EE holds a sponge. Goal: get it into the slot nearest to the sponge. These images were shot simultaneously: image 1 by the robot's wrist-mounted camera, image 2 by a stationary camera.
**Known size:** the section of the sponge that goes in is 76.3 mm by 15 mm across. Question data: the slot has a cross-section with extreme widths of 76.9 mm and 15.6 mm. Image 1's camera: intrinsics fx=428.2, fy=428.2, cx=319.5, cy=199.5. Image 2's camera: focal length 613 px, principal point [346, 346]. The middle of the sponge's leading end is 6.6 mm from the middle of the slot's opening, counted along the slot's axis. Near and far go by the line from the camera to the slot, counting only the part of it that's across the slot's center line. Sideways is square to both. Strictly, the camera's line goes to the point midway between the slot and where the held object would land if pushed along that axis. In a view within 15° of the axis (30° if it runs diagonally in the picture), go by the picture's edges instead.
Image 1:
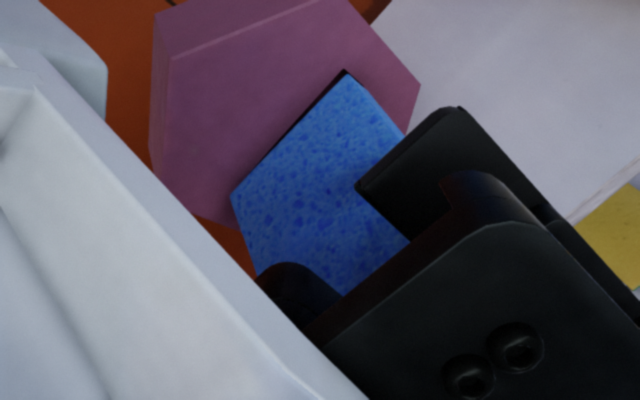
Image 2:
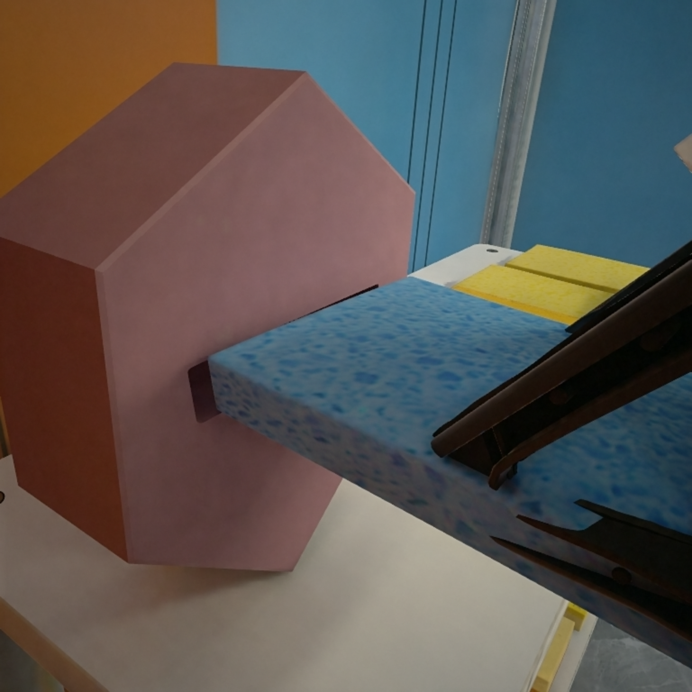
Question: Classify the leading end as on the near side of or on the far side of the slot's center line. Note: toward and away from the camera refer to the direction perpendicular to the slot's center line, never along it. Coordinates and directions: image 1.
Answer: near side

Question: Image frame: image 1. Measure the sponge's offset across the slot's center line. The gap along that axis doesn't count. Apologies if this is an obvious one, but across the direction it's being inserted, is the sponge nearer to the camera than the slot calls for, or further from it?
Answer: nearer

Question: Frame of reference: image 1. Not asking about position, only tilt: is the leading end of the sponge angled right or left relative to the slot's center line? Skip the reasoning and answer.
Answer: right

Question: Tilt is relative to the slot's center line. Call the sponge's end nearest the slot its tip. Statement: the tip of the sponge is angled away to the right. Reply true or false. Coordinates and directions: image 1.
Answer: true

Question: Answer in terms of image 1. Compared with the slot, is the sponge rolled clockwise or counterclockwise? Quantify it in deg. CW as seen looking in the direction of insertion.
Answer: counterclockwise, 1 deg

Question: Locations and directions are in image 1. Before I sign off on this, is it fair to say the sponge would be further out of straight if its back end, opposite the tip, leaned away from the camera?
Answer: Yes

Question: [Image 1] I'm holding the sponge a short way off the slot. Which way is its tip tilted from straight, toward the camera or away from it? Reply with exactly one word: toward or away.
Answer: toward

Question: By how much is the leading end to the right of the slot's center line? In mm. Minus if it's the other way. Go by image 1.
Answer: -1.4

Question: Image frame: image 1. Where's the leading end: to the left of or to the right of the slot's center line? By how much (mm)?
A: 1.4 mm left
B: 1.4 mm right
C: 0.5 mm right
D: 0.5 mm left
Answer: A
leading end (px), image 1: [293, 143]
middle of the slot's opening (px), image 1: [295, 141]
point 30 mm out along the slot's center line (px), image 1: [321, 181]
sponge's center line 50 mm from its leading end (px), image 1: [337, 227]
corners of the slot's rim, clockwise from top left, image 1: [343, 67], [364, 86], [255, 203], [231, 192]
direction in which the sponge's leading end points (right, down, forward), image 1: [-0.36, -0.69, 0.63]
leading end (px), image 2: [321, 332]
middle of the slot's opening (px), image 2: [300, 344]
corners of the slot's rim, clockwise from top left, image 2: [189, 365], [379, 282], [375, 329], [193, 428]
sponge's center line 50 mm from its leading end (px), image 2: [501, 404]
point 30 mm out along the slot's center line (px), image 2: [398, 378]
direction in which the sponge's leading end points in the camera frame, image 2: [-0.78, -0.32, 0.54]
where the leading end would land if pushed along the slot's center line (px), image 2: [301, 325]
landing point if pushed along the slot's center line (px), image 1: [288, 135]

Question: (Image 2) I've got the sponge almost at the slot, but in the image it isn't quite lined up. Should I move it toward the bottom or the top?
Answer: bottom
